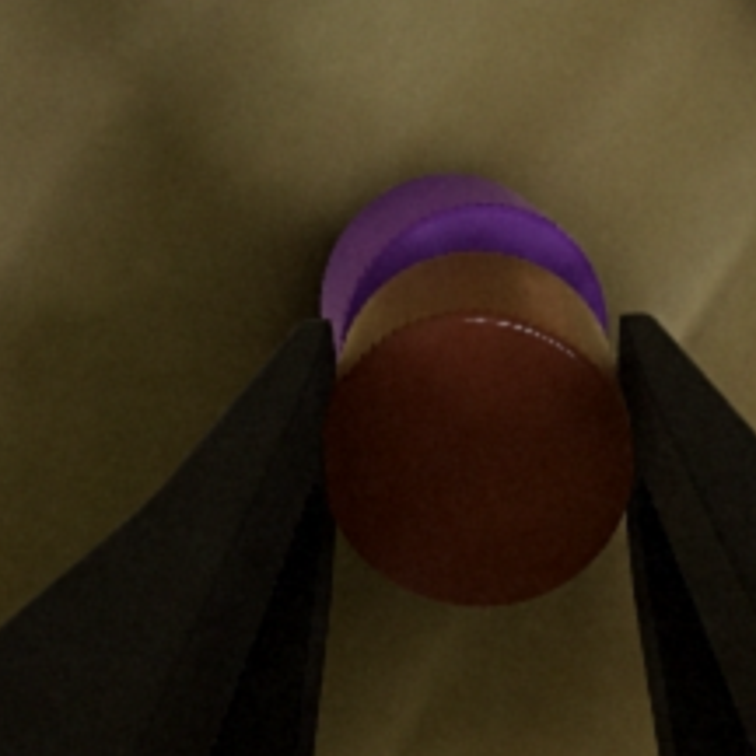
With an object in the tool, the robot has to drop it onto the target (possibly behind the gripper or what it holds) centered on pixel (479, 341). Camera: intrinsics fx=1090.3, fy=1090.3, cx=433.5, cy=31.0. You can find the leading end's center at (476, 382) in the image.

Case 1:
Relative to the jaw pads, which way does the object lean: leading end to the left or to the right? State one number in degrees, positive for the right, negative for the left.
0
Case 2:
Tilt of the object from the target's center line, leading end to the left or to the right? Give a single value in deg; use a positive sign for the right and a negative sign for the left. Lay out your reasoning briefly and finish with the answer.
Leading end at (476, 382)
10 mm back along its center line: (476, 429)
If it were straight, that would be at (503, 423)
The difference has a component of 26.2 px to the left
At about 9.89 px/mm, that's 26.2 / 9.89 = 2.6 mm
Its tail end leans asin(2.6 / 10) = 15° that way, so its leading end points to the right
Final answer: 15
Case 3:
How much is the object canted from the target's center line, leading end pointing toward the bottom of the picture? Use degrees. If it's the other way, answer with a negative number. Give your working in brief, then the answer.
Leading end at (476, 382)
10 mm back along its center line: (476, 429)
If it were straight, that would be at (503, 423)
The difference has a component of 4.9 px toward the bottom of the picture
At about 9.89 px/mm, that's 4.9 / 9.89 = 0.5 mm
Its tail end leans asin(0.5 / 10) = 3° that way, so its leading end points toward the top of the picture
Final answer: -3
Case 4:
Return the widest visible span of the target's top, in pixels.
280 px
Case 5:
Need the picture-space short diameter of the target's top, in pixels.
255 px
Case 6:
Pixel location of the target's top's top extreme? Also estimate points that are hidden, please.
(479, 204)
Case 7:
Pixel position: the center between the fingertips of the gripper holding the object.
(476, 362)
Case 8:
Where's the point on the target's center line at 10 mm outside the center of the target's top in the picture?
(505, 376)
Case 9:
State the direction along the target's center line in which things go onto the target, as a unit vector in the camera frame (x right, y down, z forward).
[-0.23, -0.08, 0.97]
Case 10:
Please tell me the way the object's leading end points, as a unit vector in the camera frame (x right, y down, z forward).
[0.04, -0.13, 0.99]
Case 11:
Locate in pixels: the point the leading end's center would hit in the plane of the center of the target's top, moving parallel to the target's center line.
(462, 363)
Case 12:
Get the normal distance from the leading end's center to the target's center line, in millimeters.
2.9 mm
